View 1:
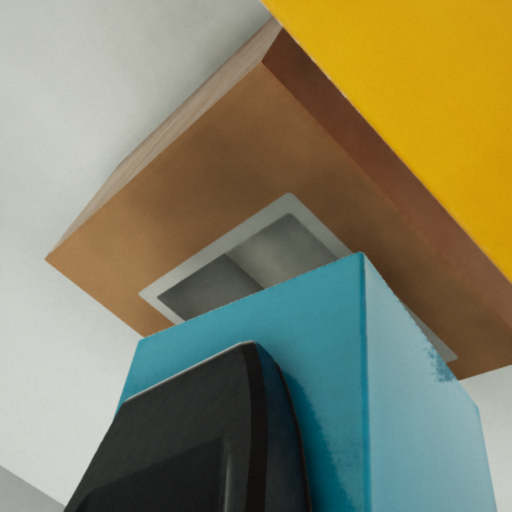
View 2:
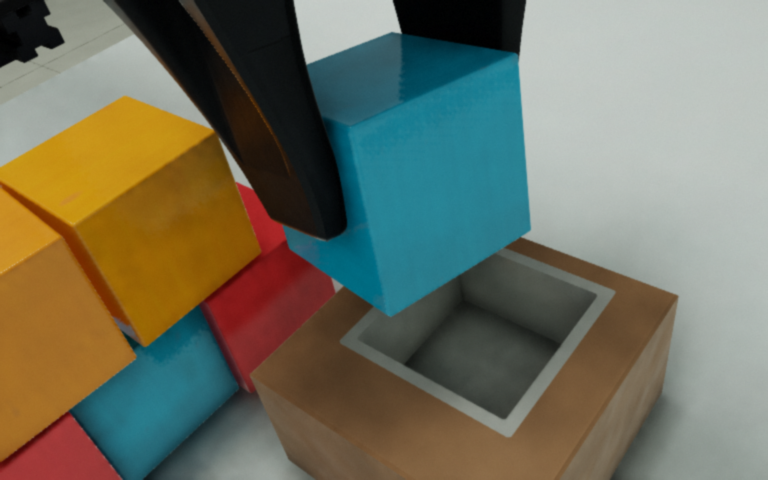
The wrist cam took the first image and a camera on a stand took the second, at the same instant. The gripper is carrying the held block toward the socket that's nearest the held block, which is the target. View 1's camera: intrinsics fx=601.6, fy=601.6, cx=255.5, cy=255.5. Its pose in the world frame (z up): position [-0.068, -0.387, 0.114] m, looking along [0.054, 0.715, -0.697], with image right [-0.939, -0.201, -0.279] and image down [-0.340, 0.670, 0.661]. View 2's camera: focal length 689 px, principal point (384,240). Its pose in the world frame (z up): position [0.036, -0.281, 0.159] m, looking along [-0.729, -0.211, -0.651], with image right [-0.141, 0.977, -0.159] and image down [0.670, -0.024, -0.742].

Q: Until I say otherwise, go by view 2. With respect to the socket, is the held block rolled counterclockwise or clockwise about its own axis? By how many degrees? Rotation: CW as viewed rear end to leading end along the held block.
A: Clockwise, 11.8 deg
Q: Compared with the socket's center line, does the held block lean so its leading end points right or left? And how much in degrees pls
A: Right, 0.6 deg
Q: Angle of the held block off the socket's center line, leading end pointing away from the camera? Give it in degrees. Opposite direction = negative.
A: -9.9
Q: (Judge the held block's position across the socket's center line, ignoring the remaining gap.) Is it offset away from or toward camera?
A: Away
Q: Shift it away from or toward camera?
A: Toward
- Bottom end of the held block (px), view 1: (310,373)
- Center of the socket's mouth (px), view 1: (288,323)
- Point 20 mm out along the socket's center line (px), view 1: (260,408)
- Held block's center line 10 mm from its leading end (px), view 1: (307,429)
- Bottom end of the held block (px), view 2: (406,241)
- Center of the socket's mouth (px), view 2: (476,316)
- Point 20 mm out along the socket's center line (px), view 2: (469,254)
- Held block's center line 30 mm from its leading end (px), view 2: (382,115)
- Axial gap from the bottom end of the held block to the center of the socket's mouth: 2.0 cm
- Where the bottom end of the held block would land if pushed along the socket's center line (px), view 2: (417,301)
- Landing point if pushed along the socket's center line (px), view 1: (333,286)
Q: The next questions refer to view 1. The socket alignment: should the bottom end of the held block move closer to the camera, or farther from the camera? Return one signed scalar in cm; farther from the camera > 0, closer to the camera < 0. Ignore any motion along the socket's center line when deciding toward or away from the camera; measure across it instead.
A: 1.4
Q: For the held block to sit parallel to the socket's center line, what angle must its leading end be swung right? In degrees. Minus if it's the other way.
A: 9.7
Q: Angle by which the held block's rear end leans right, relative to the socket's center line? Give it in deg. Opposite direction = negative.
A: 9.7
